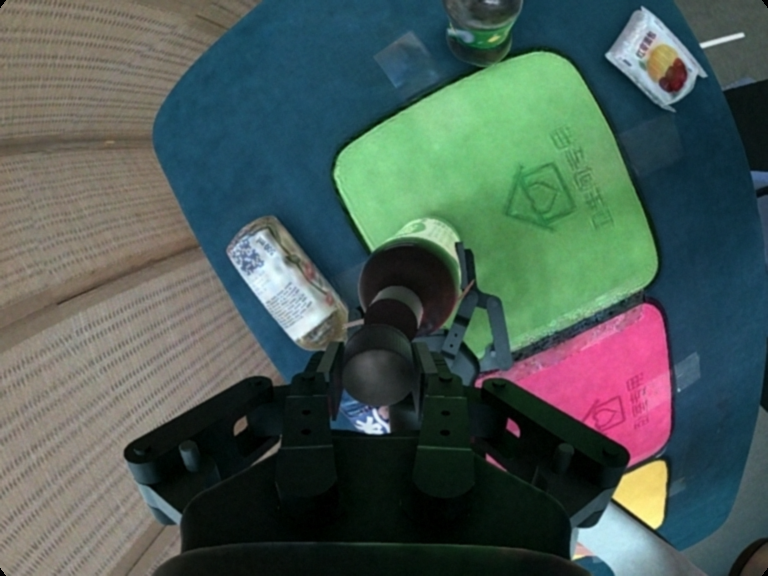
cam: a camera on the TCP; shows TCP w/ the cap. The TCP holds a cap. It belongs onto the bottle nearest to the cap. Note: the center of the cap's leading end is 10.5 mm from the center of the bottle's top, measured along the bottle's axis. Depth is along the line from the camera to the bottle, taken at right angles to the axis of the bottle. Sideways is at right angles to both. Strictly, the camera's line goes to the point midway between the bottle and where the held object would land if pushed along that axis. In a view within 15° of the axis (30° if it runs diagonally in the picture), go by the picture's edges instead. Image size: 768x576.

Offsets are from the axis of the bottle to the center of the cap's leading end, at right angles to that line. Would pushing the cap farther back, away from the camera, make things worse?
Yes

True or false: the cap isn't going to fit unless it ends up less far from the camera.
True

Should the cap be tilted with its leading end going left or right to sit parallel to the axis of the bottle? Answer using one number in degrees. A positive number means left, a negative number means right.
-14

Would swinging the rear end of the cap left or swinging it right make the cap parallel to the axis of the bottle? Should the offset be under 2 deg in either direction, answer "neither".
Left
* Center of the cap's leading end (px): [378, 352]
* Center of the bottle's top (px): [390, 324]
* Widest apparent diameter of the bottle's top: 55 px
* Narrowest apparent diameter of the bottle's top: 49 px
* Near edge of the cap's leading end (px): [391, 325]
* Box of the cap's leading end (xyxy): [344, 323, 411, 379]
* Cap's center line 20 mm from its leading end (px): [377, 376]
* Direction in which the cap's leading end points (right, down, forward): [-0.01, -0.35, 0.94]
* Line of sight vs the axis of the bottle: 27 deg
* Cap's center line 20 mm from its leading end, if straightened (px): [366, 374]
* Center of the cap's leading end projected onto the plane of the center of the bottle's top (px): [383, 343]
